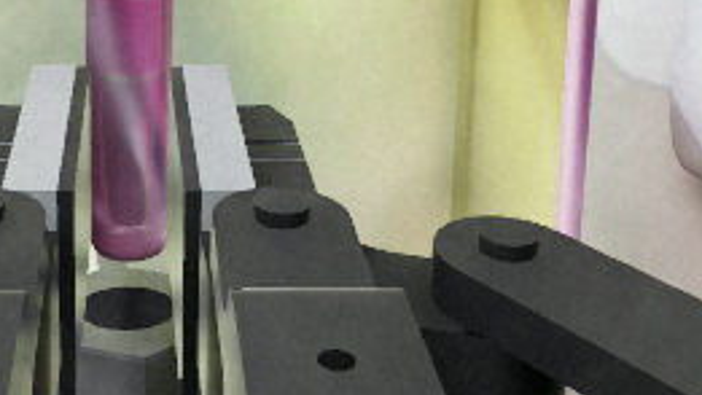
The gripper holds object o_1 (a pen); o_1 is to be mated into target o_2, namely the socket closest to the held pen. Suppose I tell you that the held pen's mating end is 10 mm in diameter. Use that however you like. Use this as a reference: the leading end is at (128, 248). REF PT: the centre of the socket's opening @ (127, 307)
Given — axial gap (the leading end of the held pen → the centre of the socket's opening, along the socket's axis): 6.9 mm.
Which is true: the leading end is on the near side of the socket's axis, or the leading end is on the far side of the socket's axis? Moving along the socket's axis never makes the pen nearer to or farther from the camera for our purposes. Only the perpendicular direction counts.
Far side
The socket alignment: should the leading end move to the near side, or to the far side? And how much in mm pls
1.9 mm to the near side
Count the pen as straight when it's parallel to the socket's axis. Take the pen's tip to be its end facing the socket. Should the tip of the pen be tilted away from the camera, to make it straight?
No
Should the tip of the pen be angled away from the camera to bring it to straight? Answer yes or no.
no
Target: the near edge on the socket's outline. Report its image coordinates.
(127, 330)
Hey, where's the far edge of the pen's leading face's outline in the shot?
(128, 228)
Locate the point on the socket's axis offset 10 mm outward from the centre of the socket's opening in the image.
(127, 229)
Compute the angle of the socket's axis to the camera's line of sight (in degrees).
64
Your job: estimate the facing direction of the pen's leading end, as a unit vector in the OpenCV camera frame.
[-0.02, 0.95, 0.32]
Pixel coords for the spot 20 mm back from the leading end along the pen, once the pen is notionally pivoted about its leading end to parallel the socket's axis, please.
(128, 89)
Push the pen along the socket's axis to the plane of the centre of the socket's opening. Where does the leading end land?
(128, 300)
